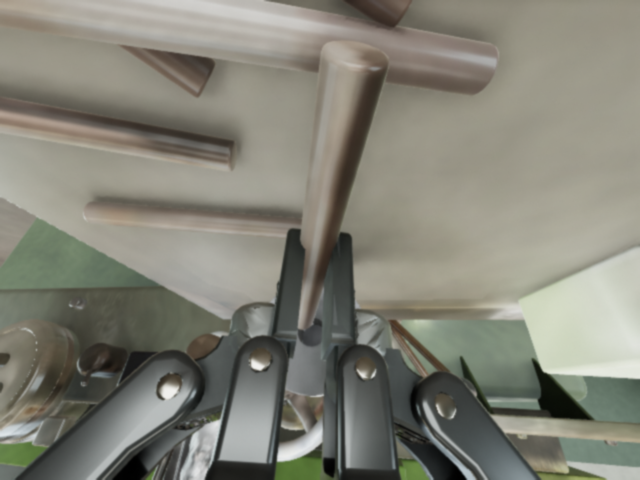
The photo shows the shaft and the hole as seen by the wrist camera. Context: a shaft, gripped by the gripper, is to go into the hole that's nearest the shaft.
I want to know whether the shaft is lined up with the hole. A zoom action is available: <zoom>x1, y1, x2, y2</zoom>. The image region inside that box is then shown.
<zoom>240, 270, 340, 370</zoom>
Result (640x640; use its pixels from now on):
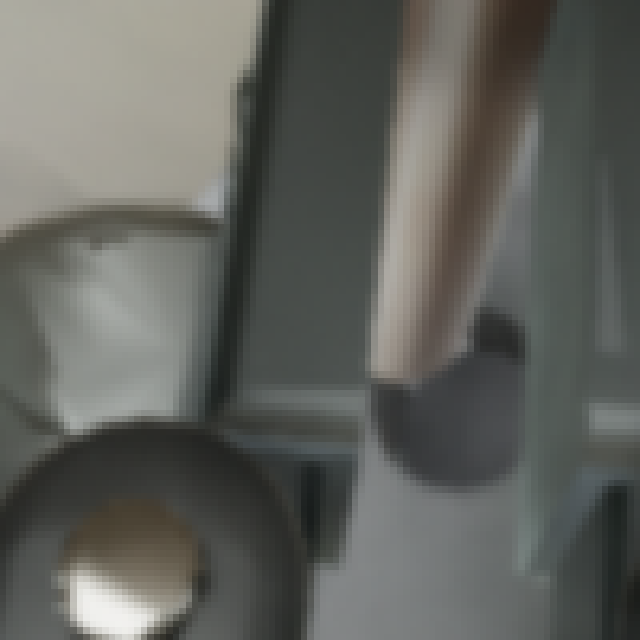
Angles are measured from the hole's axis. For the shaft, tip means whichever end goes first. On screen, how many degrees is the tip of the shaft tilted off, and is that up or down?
6°, down
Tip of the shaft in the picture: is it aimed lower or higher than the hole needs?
lower
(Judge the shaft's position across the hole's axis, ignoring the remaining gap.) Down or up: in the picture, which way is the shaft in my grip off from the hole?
up
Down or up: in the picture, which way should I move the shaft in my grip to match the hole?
down
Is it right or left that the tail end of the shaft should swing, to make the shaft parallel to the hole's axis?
left
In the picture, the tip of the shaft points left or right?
left
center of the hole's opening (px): [458, 394]
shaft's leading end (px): [399, 314]
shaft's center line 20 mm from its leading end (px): [418, 217]
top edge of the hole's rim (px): [460, 302]
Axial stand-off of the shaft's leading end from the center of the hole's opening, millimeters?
Unclear from nearly end-on: roughly 7 to 24 mm. A look from the side would settle it.
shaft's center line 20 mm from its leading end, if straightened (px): [360, 244]
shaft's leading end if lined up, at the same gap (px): [443, 365]
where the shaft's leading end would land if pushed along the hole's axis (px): [416, 346]
